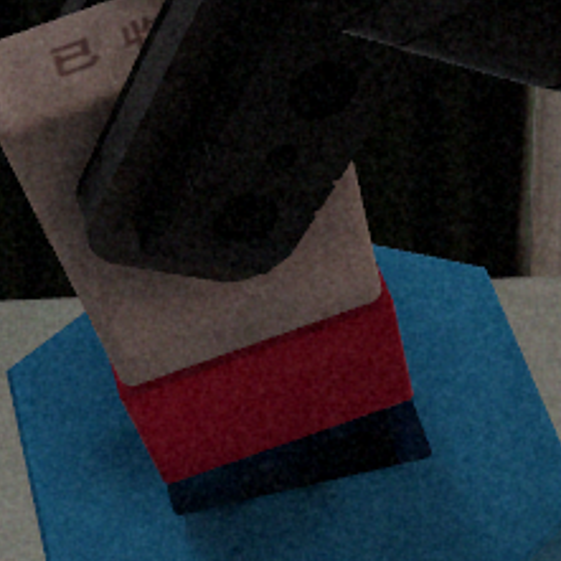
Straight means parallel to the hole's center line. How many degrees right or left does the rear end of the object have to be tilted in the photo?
12° right.

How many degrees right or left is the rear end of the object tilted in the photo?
12° left.

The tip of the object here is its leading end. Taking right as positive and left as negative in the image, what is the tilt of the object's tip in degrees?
12°

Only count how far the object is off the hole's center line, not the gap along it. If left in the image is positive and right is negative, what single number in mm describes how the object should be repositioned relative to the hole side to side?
-2.1 mm

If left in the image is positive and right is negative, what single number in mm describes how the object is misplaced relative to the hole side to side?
+2.1 mm

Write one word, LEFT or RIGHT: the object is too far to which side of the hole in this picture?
LEFT

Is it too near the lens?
No
